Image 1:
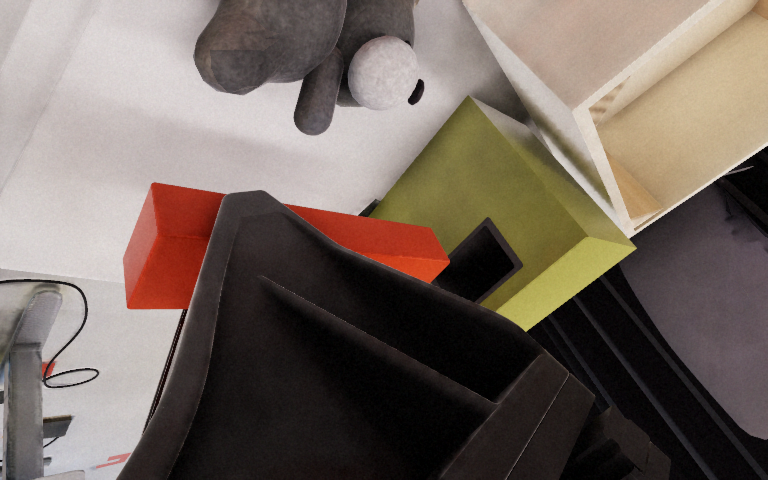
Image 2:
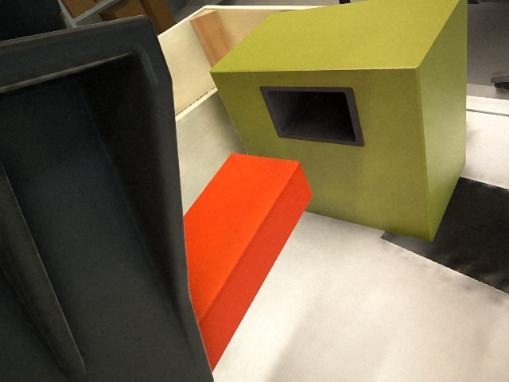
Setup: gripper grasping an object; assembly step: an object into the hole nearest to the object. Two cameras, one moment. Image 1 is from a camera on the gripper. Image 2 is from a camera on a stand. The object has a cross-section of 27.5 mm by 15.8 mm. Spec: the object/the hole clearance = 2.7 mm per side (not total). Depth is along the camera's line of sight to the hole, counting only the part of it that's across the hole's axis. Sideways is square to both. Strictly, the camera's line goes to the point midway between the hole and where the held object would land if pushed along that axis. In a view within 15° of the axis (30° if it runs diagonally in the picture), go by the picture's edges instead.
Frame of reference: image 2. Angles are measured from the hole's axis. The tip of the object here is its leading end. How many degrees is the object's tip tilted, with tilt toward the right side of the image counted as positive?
-3°
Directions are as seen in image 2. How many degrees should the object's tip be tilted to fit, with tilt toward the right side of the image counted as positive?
3°
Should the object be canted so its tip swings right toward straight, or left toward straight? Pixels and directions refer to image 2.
Right
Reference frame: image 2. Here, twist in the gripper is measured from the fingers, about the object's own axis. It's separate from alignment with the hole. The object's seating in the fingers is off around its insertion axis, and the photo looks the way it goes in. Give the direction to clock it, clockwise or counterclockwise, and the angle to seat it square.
counterclockwise, 7°
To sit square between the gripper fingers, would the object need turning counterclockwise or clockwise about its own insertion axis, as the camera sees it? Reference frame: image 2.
Counterclockwise
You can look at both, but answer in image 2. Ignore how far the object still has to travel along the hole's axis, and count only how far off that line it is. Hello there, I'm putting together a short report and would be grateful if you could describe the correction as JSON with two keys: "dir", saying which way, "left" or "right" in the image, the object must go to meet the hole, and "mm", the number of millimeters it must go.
{"dir": "left", "mm": 2}
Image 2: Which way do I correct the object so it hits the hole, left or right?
left
